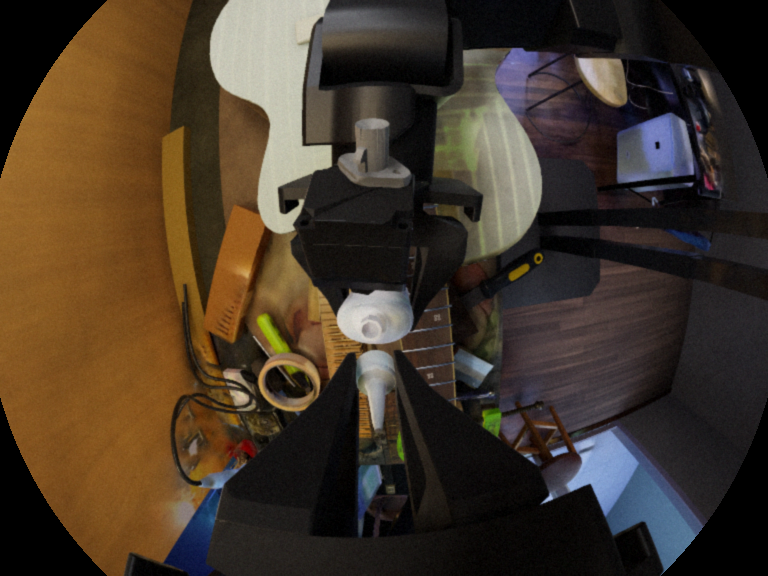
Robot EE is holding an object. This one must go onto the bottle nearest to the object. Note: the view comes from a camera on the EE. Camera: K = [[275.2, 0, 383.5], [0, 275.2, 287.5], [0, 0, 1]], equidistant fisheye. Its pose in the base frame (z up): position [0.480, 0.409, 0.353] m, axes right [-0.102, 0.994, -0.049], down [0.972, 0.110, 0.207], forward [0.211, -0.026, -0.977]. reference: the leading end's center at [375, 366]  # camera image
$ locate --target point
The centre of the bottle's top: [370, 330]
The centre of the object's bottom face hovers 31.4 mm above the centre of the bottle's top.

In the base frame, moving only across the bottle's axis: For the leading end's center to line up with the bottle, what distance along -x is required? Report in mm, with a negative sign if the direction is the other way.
4
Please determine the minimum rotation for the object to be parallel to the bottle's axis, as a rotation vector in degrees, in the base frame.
[7, -8, 0]
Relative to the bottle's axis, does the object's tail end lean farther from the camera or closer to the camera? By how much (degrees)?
Farther, 7.2°
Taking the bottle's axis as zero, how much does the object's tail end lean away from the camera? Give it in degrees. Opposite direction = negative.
7.2
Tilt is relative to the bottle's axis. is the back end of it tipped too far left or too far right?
right
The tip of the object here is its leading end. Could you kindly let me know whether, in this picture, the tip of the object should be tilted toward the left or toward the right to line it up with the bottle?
The tip should be tilted toward the right.
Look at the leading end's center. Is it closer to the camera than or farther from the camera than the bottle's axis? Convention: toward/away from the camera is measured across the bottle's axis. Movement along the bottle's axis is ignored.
Farther
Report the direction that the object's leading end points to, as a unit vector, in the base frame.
[-0.14, -0.11, -0.98]
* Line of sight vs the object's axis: 36.8°
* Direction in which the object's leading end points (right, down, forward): [-0.05, -0.35, 0.94]
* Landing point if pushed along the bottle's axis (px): [380, 338]
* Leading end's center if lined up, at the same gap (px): [363, 357]
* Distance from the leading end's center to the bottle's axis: 7 mm
